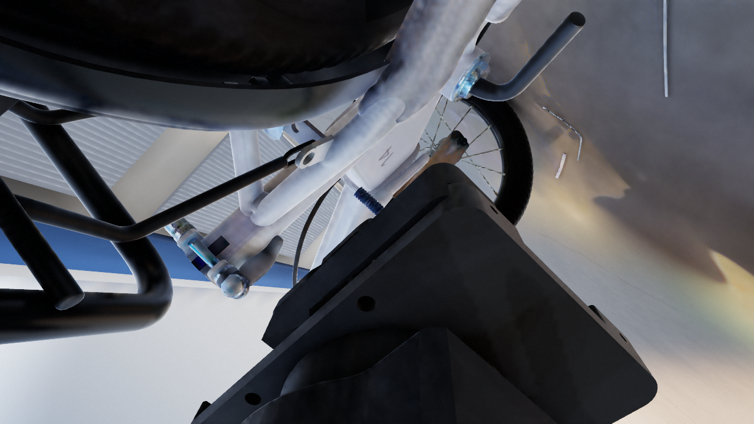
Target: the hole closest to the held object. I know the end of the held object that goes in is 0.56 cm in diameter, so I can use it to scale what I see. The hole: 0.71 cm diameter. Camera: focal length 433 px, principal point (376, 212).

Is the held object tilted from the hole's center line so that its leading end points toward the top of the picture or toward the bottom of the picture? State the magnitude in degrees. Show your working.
Leading end at (358, 191)
10 mm back along its center line: (373, 205)
If it were straight, that would be at (373, 205)
The difference has a component of 0.2 px toward the top of the picture
At about 2.2 px/mm, that's 0.2 / 2.2 = 0.1 mm
Its tail end leans asin(0.1 / 10) = 1° that way, so its leading end points toward the bottom of the picture
Answer: Down, 1°
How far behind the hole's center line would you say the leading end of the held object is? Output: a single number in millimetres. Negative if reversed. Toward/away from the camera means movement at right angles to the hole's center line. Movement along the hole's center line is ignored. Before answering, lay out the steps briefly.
Leading end at (358, 191), hole at (308, 158)
Gap along the axis ≈ 25.8 mm
Pushed straight in, it lands at (319, 155)
Its miss has a component of 5.6 px away from the viewer
Scale that way ≈ 0.84 px/mm
Offset = 5.6 / 0.84 = 6.7 mm
Answer: 6.7
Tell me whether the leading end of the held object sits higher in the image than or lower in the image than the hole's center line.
Higher
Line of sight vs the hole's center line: 67°
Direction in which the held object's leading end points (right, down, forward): [-0.73, -0.66, 0.18]
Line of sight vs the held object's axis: 76°
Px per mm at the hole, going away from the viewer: 0.9
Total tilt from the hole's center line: 1°
